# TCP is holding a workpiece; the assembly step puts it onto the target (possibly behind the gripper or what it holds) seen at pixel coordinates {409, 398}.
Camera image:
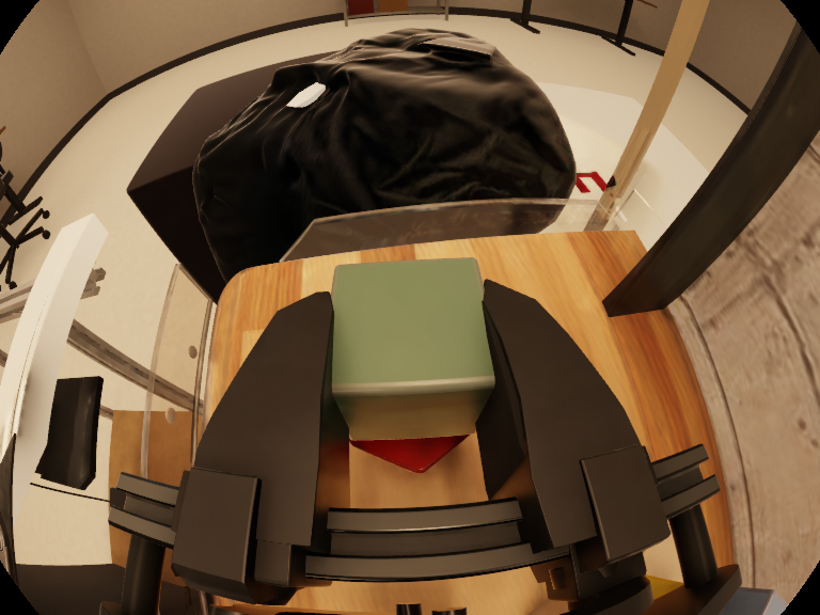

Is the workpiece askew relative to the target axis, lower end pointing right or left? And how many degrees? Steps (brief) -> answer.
Lower end at [410, 383]
20 mm back along its center line: [407, 339]
If it were straight, that would be at [408, 352]
The difference has a component of 1.3 px left
At about 5.19 px/mm, that's 1.3 / 5.19 = 0.3 mm
Its top leans asin(0.3 / 20) = 1° that way, so its lower end points right
Answer: Right, 1 degree
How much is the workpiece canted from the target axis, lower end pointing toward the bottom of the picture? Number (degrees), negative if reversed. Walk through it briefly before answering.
Lower end at [410, 383]
20 mm back along its center line: [407, 339]
If it were straight, that would be at [408, 352]
The difference has a component of 13.4 px toward the top of the picture
At about 4.75 px/mm, that's 13.4 / 4.75 = 2.8 mm
Its top leans asin(2.8 / 20) = 8° that way, so its lower end points toward the bottom of the picture
Answer: 8
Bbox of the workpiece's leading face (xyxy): [349, 331, 478, 441]
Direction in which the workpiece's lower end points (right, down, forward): [0.03, 0.62, 0.78]
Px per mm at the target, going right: 3.5
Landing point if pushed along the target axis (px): [411, 397]
